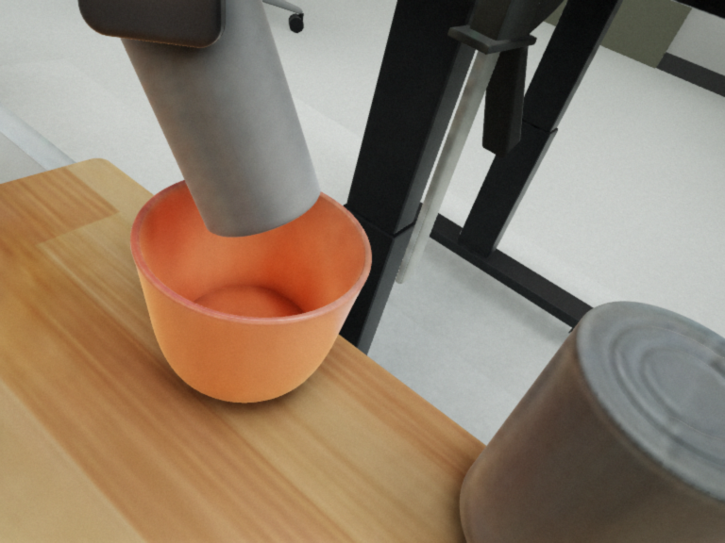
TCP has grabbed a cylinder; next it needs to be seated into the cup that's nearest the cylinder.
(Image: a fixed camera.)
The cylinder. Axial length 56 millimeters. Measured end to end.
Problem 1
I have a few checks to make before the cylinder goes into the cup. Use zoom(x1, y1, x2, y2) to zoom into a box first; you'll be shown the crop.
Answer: zoom(30, 0, 430, 400)
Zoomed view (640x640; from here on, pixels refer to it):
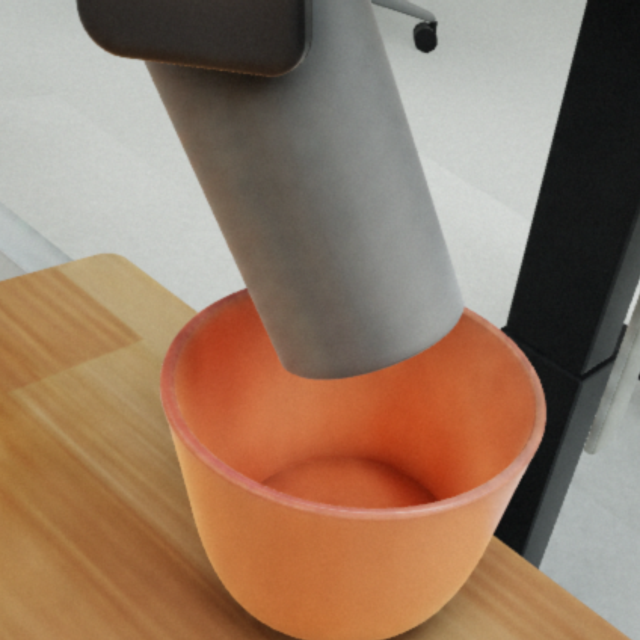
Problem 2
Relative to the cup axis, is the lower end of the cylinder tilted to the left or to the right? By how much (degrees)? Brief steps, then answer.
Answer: Lower end at (374, 332)
30 mm back along its center line: (295, 126)
If it were straight, that would be at (398, 136)
The difference has a component of 105.9 px to the left
At about 8.2 px/mm, that's 105.9 / 8.2 = 12.9 mm
Its top leans asin(12.9 / 30) = 25° that way, so its lower end points to the right
Answer: Right, 25 degrees
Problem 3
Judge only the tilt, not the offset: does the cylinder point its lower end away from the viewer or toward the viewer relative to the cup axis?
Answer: Toward
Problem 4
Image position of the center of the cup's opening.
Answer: (365, 376)
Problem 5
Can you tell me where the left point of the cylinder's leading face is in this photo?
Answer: (283, 356)
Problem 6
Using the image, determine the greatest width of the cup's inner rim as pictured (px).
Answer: 362 px
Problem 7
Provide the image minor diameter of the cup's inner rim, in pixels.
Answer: 223 px
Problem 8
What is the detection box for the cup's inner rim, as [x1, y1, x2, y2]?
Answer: [173, 278, 533, 506]
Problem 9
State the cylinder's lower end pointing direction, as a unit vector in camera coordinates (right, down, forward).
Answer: [0.23, 0.82, 0.53]
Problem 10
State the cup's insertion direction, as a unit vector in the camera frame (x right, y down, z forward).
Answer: [-0.22, 0.73, 0.65]
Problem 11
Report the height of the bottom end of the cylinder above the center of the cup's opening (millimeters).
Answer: 8.7 mm
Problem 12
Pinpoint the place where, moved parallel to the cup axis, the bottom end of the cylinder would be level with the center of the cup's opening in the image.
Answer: (368, 377)
